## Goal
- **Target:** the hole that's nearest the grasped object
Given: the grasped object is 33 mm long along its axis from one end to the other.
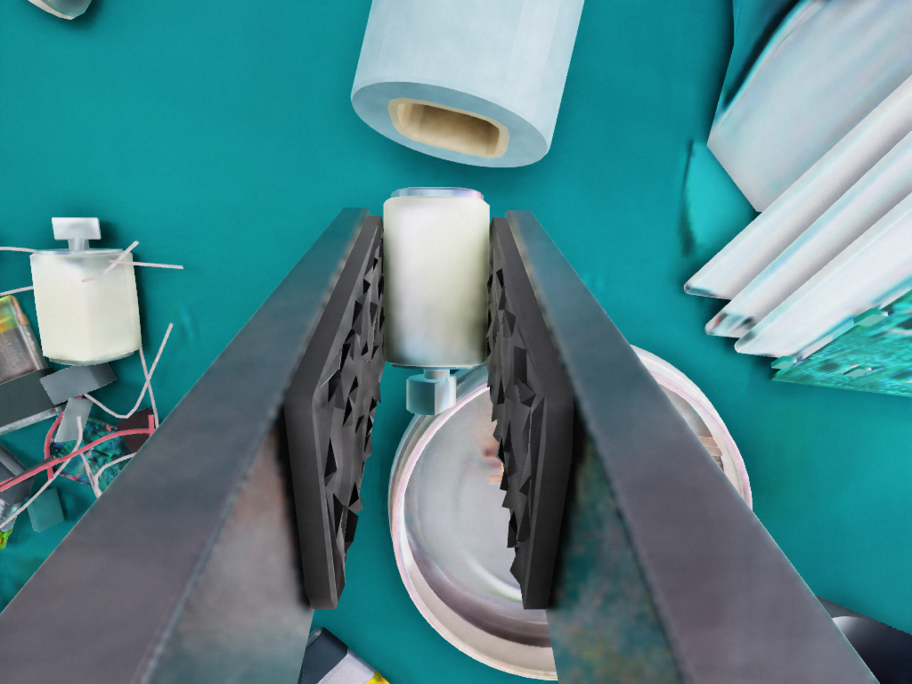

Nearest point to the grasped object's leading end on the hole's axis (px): x=432, y=203
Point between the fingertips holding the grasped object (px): x=436, y=283

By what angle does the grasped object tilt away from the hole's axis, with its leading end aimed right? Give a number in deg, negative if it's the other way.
-13

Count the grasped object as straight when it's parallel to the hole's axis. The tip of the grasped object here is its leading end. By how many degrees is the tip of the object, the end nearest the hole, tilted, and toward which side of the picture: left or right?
13° to the left
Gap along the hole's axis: 12.1 mm
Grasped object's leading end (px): x=437, y=193
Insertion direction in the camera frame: [0.23, -0.97, -0.01]
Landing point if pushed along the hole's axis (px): x=455, y=114

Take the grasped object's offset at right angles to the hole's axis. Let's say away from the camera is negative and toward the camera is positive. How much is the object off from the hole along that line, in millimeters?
+7.6 mm

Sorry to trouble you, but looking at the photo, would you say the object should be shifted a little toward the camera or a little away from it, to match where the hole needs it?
away
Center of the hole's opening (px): x=449, y=130

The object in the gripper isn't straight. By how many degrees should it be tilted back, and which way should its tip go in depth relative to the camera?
4°, tip away from the camera
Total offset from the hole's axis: 7.6 mm
